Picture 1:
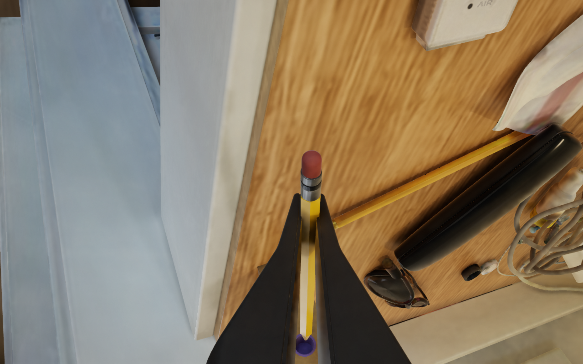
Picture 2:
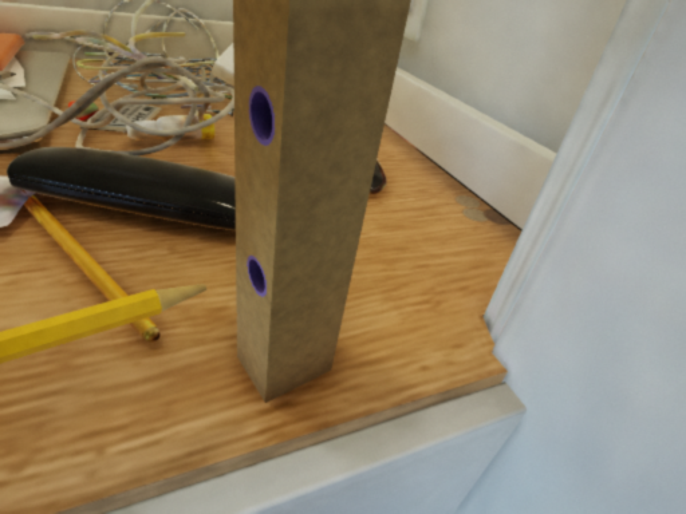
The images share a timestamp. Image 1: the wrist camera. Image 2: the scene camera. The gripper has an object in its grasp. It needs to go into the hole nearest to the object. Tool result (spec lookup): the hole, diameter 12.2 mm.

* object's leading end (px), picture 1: (305, 338)
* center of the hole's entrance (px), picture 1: (304, 344)
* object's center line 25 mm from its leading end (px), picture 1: (306, 324)
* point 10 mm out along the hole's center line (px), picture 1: (304, 339)
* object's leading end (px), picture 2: (205, 286)
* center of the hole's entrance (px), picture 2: (256, 276)
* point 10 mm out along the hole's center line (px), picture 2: (229, 284)
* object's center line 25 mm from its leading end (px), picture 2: (120, 312)
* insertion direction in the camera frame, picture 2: [0.80, -0.26, 0.54]
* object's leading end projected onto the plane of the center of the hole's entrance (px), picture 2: (256, 271)
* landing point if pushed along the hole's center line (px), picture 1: (305, 348)
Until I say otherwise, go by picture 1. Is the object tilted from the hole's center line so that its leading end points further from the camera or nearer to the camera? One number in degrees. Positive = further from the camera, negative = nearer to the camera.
+2
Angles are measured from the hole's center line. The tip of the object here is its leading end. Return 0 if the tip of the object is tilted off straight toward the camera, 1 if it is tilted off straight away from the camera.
1
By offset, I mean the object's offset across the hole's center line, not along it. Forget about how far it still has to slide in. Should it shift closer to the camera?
No
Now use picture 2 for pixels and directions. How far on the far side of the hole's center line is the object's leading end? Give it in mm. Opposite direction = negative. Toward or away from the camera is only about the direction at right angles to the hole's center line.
-2
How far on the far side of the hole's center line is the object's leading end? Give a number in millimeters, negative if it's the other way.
-2
